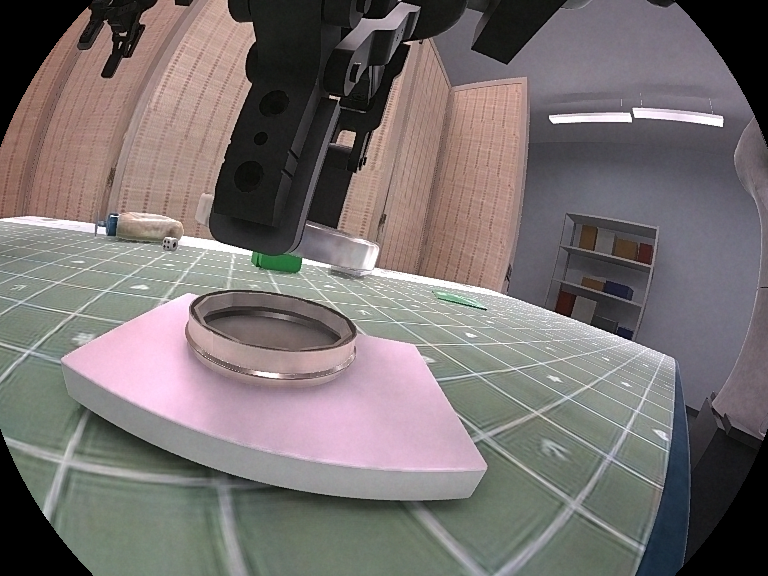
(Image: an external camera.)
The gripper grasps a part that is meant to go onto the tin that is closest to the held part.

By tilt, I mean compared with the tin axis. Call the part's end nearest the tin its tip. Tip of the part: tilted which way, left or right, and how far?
5° to the left
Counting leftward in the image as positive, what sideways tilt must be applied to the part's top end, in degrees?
5°
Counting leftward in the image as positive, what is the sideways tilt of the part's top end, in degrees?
-5°
